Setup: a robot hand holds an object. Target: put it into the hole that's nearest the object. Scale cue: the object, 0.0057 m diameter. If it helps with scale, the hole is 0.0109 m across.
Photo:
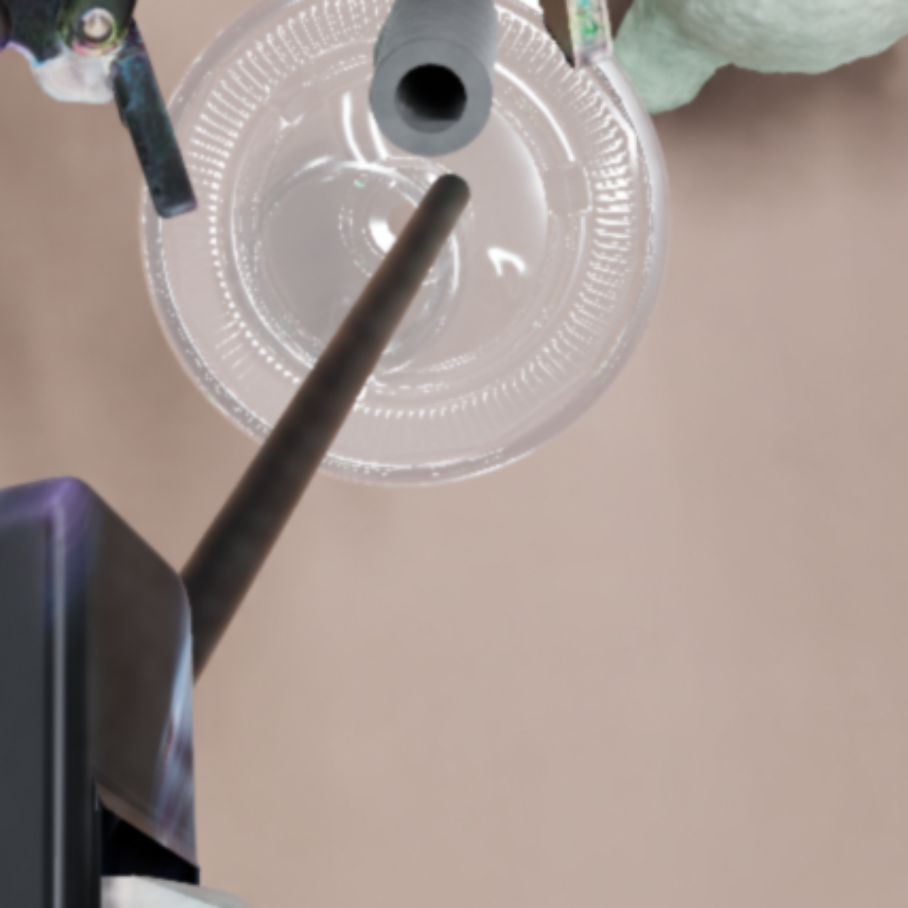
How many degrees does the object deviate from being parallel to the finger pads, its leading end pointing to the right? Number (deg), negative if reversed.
1
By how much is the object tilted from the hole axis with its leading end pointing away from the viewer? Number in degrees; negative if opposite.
4
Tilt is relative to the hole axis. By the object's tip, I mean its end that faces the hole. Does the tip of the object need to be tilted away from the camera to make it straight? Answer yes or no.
no
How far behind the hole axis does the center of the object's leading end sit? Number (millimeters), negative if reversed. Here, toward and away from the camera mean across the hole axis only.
5.9
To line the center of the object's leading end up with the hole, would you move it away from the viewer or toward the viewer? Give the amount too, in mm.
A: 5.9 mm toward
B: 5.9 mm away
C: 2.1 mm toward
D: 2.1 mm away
A
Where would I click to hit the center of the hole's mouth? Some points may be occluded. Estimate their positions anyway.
(430, 99)
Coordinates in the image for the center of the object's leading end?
(450, 193)
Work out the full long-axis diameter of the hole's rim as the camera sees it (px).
72 px
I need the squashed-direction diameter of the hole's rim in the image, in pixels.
69 px
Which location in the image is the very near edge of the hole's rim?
(435, 64)
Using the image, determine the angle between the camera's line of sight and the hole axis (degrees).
17 degrees
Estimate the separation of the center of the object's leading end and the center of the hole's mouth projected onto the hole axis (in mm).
24.8 mm
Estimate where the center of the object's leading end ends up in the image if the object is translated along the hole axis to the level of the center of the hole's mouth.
(456, 139)
